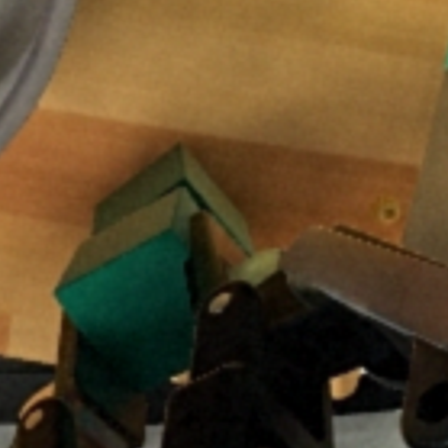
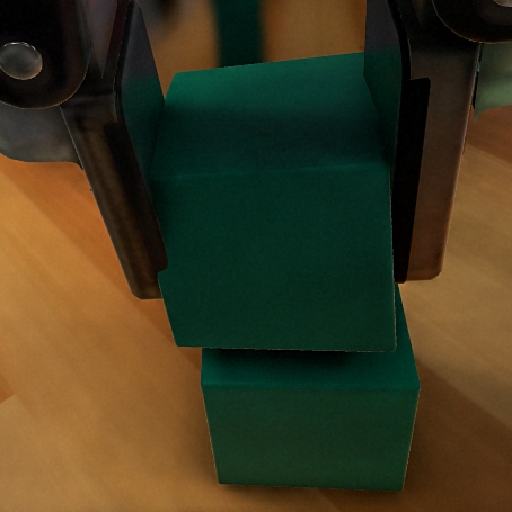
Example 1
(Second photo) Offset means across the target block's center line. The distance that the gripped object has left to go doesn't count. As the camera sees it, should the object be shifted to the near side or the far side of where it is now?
the near side
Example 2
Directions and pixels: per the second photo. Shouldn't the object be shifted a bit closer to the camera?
Yes
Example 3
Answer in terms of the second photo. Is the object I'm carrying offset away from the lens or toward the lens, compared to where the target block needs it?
It's offset away from the lens.
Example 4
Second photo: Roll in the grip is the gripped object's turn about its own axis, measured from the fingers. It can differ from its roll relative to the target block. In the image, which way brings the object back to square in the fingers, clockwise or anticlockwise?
anticlockwise
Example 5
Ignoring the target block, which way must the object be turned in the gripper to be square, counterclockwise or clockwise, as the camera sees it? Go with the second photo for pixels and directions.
It must be turned counterclockwise in the gripper.
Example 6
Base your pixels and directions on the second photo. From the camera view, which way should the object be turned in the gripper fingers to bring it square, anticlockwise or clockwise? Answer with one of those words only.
anticlockwise
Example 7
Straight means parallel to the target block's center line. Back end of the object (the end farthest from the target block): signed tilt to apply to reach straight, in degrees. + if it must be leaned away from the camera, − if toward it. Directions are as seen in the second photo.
-6°
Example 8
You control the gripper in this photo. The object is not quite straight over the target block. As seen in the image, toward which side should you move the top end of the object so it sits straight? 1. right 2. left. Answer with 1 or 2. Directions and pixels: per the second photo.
1
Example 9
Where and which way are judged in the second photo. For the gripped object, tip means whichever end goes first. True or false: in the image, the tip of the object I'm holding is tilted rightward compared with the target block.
True
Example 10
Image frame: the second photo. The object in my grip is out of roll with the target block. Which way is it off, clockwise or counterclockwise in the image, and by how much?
Clockwise, by 5°.
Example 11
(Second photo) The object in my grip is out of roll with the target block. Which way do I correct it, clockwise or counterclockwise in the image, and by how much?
Counterclockwise, by 5°.
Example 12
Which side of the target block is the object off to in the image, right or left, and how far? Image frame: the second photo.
Left, 2.0 mm
